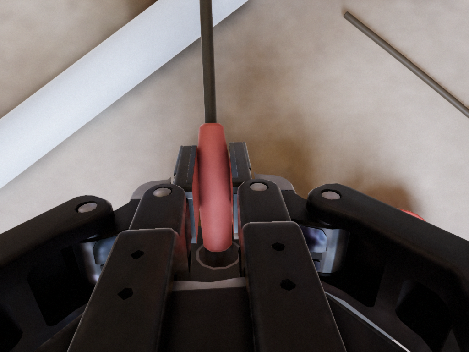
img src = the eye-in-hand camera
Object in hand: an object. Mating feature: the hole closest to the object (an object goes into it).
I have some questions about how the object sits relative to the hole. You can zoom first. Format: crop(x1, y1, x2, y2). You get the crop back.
crop(110, 110, 280, 280)
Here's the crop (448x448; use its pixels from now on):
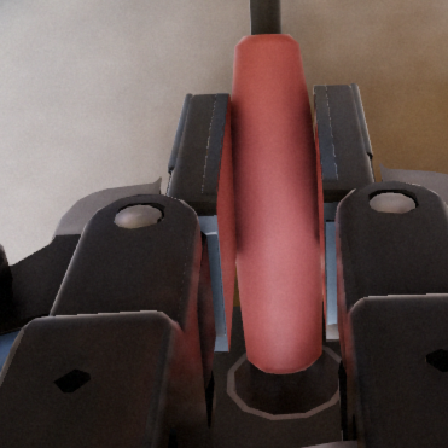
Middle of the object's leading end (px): (284, 365)
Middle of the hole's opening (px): (287, 377)
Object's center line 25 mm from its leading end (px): (276, 208)
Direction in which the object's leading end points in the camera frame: [0.04, 0.99, 0.09]
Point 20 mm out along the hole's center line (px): (281, 269)
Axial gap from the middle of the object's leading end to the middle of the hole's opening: 2.8 mm
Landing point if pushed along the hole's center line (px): (285, 379)
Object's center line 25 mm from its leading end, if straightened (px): (276, 225)
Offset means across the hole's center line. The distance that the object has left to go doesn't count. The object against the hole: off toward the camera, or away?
toward the camera
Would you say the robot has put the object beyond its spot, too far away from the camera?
No
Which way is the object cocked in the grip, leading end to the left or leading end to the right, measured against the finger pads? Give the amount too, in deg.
Right, 1°
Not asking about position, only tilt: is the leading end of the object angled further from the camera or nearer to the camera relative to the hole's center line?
Nearer
